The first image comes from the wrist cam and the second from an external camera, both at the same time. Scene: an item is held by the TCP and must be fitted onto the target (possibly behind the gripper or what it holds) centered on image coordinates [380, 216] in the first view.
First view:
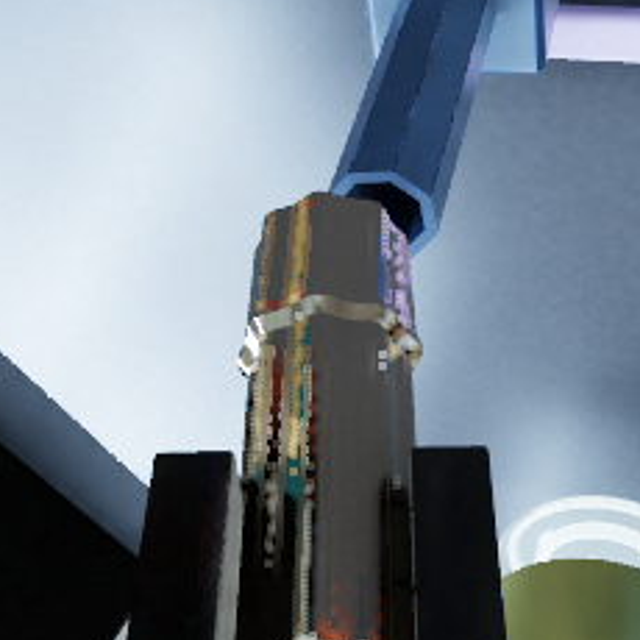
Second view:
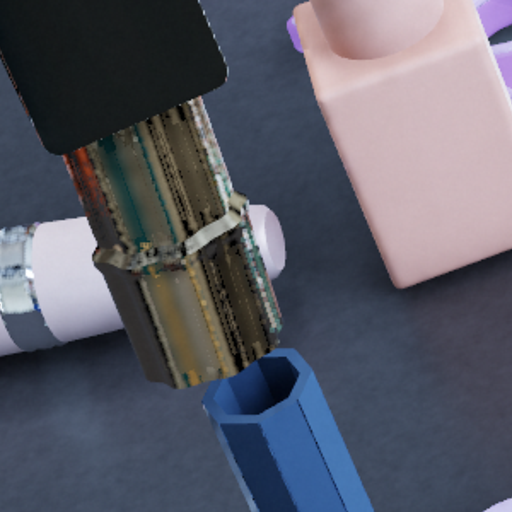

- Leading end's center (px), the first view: [330, 249]
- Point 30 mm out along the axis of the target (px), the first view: [320, 404]
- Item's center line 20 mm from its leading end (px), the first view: [329, 389]
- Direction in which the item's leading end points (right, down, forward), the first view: [0.01, -0.76, 0.65]
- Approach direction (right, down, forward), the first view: [0.22, -0.71, 0.67]
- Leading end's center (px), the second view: [214, 350]
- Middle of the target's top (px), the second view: [256, 386]
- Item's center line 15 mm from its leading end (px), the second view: [172, 235]
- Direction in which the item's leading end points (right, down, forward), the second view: [0.30, 0.85, 0.42]
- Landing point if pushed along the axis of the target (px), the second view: [243, 412]
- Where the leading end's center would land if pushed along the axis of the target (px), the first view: [349, 195]
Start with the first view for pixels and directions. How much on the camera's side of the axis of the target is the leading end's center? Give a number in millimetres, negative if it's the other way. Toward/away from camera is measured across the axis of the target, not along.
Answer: 1.5
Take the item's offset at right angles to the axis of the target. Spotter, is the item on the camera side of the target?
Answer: Yes
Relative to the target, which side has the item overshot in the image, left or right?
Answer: Left
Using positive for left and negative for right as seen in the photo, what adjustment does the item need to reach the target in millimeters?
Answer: -4.1 mm
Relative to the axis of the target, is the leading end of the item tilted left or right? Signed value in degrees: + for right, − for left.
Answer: -12.8
